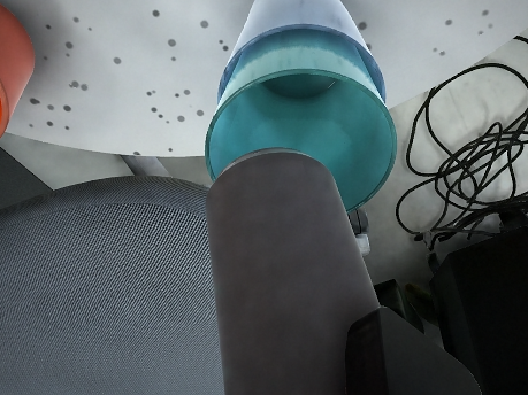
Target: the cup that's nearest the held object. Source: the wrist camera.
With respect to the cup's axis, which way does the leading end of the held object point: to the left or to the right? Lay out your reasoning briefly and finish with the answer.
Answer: Leading end at (268, 187)
30 mm back along its center line: (297, 314)
If it were straight, that would be at (263, 301)
The difference has a component of 33.9 px to the right
At about 5.88 px/mm, that's 33.9 / 5.88 = 5.8 mm
Its back end leans asin(5.8 / 30) = 11° that way, so its leading end points to the left
Final answer: Left

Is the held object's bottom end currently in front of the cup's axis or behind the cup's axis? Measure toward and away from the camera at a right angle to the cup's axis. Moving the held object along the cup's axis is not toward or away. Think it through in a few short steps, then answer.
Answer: Leading end at (268, 187), cup at (300, 157)
Gap along the axis ≈ 17.2 mm
Pushed straight in, it lands at (270, 142)
Its miss has a component of 14.5 px toward the viewer
Scale that way ≈ 3.32 px/mm
Offset = 14.5 / 3.32 = 4.4 mm
Final answer: In front

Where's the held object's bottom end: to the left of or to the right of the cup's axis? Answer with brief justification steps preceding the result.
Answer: Leading end at (268, 187), cup at (300, 157)
Gap along the axis ≈ 17.2 mm
Pushed straight in, it lands at (270, 142)
Its miss has a component of 29.9 px to the left
Scale that way ≈ 4.05 px/mm
Offset = 29.9 / 4.05 = 7.4 mm
Final answer: Left

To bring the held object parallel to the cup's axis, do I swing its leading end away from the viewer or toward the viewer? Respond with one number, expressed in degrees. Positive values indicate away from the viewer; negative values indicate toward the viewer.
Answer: +10

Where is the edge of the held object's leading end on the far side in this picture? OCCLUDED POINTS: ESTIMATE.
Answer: (268, 222)

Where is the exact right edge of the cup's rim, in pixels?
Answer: (392, 156)

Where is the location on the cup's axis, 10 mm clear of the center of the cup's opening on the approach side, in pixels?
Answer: (301, 182)

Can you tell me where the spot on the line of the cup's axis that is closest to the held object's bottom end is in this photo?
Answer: (302, 202)
